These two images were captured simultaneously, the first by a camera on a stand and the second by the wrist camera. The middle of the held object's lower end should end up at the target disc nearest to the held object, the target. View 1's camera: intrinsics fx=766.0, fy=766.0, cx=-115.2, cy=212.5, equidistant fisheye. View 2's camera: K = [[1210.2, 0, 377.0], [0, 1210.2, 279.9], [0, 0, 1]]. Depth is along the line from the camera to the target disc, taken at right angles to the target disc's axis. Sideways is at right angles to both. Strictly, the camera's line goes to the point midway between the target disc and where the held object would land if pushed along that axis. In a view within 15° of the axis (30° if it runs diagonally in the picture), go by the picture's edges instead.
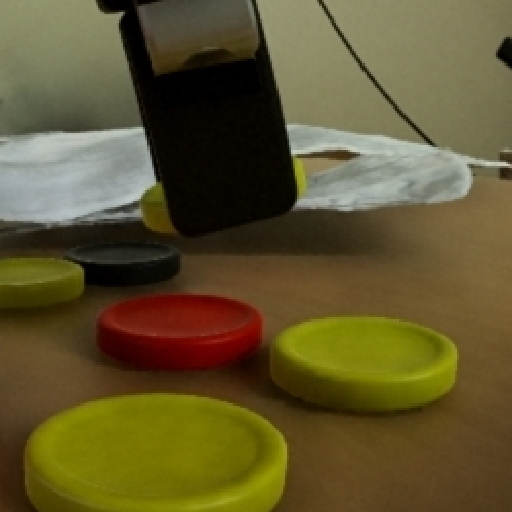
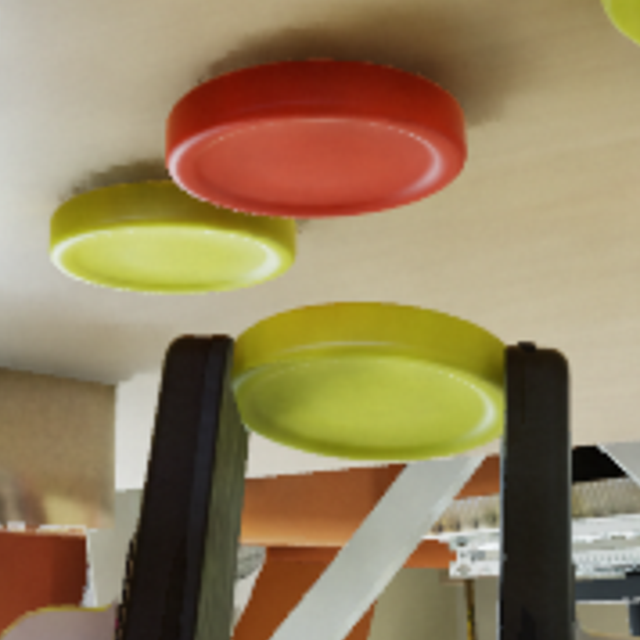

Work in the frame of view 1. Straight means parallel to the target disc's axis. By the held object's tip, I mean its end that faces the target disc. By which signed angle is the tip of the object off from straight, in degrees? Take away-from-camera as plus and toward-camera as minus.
+6°
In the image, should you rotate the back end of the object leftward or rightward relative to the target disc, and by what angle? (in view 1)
Rightward, 12°
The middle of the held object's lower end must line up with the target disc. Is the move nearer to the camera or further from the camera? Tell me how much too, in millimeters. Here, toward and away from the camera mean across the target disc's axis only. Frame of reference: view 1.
nearer, 5.8 mm
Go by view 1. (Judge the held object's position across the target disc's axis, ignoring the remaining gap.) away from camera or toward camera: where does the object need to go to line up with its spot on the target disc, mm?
toward camera, 5.8 mm
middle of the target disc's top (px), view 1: (179, 313)
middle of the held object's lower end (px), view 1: (226, 206)
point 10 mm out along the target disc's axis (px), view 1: (179, 260)
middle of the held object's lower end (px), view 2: (373, 364)
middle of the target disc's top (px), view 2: (318, 172)
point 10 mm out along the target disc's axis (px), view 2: (320, 262)
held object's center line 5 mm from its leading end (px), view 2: (371, 407)
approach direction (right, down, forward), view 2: [-0.04, -0.96, 0.28]
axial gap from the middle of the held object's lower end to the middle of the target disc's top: 19.0 mm
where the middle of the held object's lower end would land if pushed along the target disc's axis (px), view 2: (367, 200)
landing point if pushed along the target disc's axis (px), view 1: (225, 305)
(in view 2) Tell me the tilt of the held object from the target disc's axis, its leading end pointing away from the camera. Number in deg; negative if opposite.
12
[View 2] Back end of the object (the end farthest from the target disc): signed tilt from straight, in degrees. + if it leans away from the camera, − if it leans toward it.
-12°
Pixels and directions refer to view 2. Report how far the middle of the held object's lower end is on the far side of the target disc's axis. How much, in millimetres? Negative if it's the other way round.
9.2
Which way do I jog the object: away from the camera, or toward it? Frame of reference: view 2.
toward
